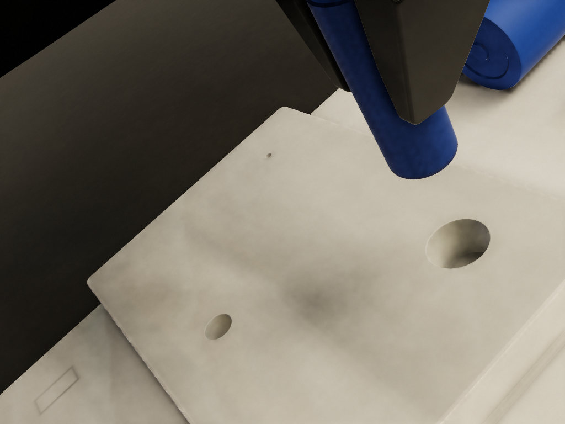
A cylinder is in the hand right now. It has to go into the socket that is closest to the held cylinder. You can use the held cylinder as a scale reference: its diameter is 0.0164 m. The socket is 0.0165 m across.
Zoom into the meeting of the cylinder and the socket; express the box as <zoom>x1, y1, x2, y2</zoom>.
<zoom>320, 90, 560, 330</zoom>
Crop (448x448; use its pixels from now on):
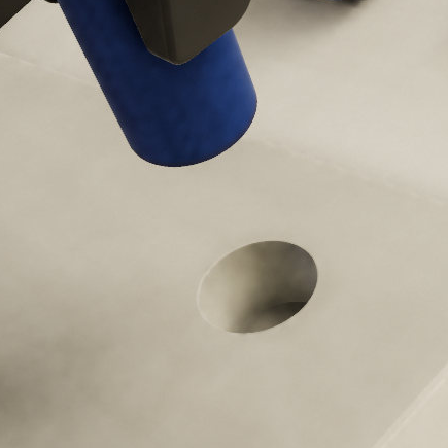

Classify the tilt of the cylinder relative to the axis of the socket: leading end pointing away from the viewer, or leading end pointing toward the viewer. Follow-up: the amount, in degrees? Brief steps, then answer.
If it were straight, the cylinder would be seen about 54° from end-on
It's seen about 45° from end-on
Its back end leans 54 - 45 = 9° toward the viewer, so its leading end points away from the viewer
Answer: 9 degrees away

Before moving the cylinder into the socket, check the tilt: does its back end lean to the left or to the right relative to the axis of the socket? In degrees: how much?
1 degree right

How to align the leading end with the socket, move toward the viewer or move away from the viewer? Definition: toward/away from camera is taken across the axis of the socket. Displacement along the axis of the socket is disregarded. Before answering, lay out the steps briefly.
Leading end at (191,116), socket at (256,285)
Gap along the axis ≈ 33.2 mm
Pushed straight in, it lands at (273,292)
Its miss has a component of 13.2 px toward the viewer
Scale that way ≈ 5.13 px/mm
Offset = 13.2 / 5.13 = 2.6 mm
Answer: Away

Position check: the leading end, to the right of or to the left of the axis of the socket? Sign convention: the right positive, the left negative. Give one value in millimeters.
1.7

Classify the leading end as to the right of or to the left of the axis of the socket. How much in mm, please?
1.7 mm right
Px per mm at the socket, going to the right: 7.3
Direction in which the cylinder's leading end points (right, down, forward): [0.43, 0.58, 0.69]
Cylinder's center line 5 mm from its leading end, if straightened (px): (176,86)
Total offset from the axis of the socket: 3.1 mm
